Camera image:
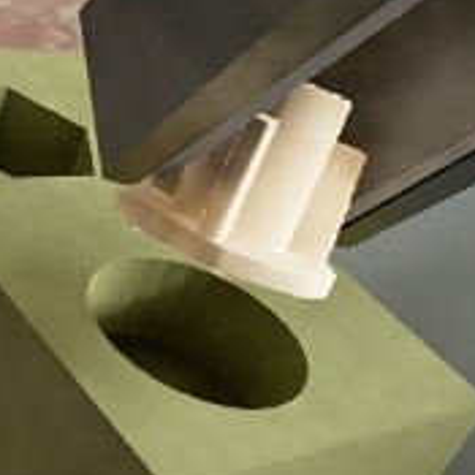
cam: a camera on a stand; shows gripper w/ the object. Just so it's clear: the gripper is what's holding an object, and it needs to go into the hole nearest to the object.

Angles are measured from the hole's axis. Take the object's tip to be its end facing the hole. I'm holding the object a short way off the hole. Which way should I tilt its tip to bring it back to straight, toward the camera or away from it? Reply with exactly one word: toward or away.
away
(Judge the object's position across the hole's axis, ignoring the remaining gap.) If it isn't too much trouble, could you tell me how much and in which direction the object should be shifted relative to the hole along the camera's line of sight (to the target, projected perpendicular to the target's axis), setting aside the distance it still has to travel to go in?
1.4 mm toward the camera
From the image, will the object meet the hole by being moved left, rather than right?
No
